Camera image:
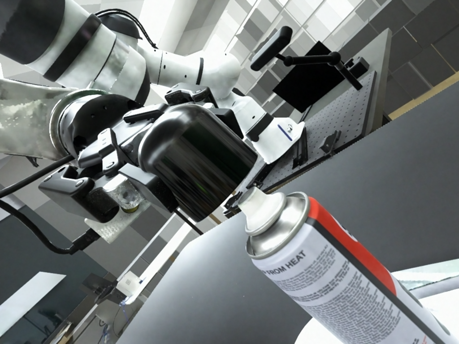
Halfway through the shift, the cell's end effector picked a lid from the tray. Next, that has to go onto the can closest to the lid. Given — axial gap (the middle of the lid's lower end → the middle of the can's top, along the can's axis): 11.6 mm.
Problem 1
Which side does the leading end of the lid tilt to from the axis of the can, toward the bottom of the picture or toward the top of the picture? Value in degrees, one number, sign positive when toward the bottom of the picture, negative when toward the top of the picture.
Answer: 0
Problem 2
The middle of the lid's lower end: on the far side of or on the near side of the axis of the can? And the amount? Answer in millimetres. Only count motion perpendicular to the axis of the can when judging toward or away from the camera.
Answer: Hard to tell from this view: somewhere between 4 mm to the near side and 8 mm to the far side. A closer look or another angle would help.
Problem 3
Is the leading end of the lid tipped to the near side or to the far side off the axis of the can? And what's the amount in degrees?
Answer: 0 deg
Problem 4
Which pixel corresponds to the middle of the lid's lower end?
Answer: [226, 187]
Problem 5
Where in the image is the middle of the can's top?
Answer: [245, 195]
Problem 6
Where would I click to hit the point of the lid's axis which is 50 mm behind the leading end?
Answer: [161, 128]
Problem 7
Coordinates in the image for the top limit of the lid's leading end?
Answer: [256, 154]
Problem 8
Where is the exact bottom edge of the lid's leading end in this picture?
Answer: [195, 221]
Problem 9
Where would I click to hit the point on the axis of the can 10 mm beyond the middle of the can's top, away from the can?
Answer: [233, 184]
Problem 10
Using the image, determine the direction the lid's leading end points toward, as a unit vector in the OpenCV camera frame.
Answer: [0.73, 0.68, 0.11]
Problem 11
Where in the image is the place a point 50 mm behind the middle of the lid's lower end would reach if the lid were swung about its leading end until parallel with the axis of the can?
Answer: [162, 128]
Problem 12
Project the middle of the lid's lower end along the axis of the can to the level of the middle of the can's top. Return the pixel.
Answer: [240, 200]
